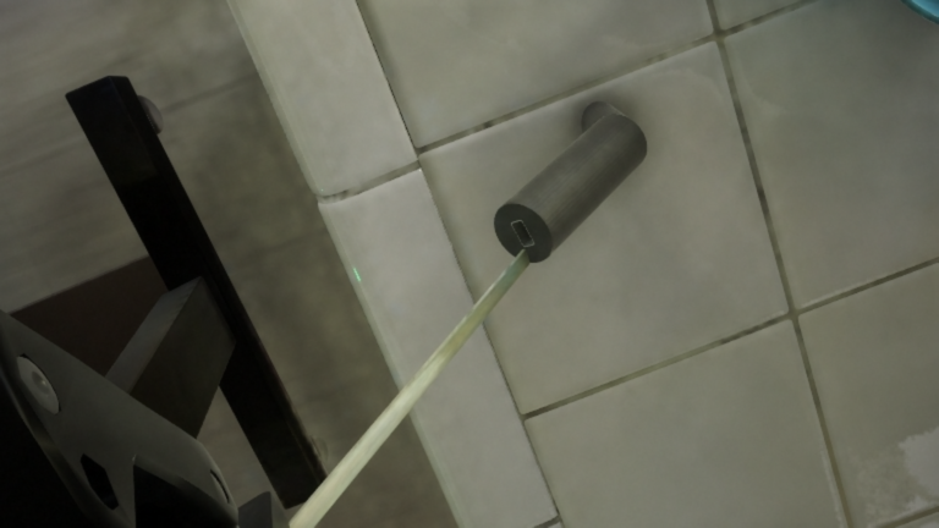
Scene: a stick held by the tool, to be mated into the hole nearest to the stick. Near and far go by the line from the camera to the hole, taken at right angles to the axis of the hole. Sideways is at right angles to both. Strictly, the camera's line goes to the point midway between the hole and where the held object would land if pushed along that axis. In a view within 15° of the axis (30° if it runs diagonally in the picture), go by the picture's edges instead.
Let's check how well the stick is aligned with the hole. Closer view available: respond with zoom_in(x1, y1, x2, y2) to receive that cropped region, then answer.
zoom_in(450, 200, 580, 330)
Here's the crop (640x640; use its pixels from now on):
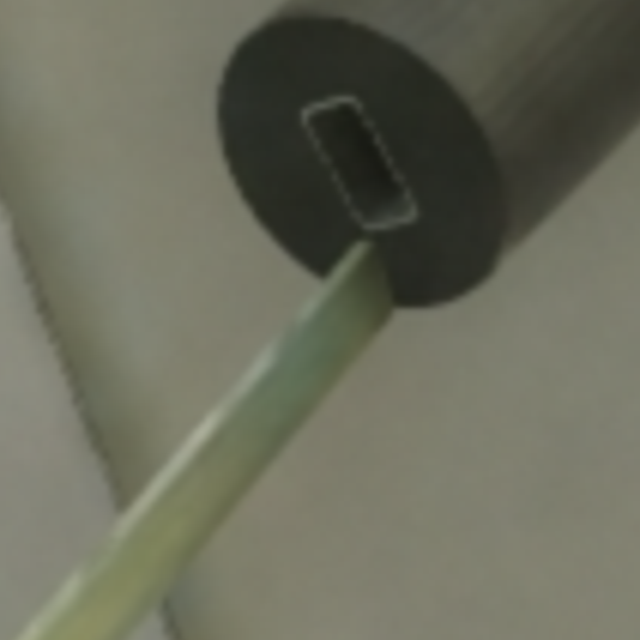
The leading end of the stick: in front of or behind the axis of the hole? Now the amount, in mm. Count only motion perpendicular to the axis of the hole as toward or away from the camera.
4 mm behind
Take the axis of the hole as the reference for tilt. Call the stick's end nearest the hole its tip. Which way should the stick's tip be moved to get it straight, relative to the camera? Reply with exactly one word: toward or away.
toward
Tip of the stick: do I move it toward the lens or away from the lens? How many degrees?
Toward the lens, 13°
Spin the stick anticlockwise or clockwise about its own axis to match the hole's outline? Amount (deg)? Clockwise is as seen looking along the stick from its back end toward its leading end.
14° anticlockwise
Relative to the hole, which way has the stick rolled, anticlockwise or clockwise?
clockwise
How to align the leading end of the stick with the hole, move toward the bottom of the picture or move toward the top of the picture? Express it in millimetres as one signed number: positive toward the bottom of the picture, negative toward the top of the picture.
-5
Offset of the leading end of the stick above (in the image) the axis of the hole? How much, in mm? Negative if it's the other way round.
-5
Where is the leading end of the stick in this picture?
[376, 277]
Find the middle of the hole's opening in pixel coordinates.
[359, 164]
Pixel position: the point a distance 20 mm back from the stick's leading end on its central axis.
[244, 435]
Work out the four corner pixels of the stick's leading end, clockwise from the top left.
[356, 240], [376, 238], [396, 314], [376, 315]
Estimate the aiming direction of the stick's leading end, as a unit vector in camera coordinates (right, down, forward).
[0.41, -0.44, 0.80]
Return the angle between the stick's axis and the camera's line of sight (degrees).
34
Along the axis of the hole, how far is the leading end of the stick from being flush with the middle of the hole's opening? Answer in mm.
1 mm
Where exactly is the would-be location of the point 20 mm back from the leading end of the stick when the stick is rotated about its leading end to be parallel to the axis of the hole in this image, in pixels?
[189, 461]
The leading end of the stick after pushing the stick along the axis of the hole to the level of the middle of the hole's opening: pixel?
[388, 265]
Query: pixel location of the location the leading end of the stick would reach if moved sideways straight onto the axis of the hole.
[346, 175]
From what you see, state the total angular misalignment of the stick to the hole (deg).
13
